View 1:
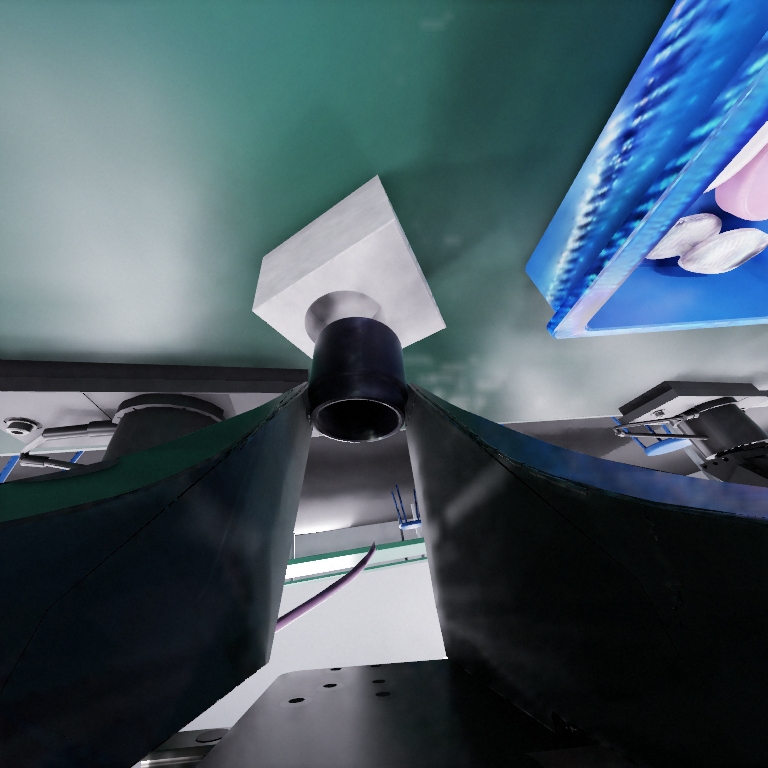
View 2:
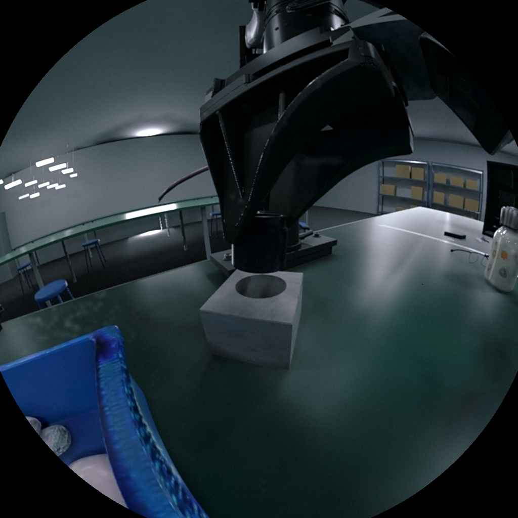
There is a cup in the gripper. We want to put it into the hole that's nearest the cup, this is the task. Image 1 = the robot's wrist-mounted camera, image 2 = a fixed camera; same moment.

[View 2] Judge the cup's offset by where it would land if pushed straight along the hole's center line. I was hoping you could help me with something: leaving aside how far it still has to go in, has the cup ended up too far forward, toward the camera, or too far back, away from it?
forward
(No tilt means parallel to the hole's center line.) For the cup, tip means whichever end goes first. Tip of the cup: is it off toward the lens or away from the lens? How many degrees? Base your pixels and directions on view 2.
Toward the lens, 3°
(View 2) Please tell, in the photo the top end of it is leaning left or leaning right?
right
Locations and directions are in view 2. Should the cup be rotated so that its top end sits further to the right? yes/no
no
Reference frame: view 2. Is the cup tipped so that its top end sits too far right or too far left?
right
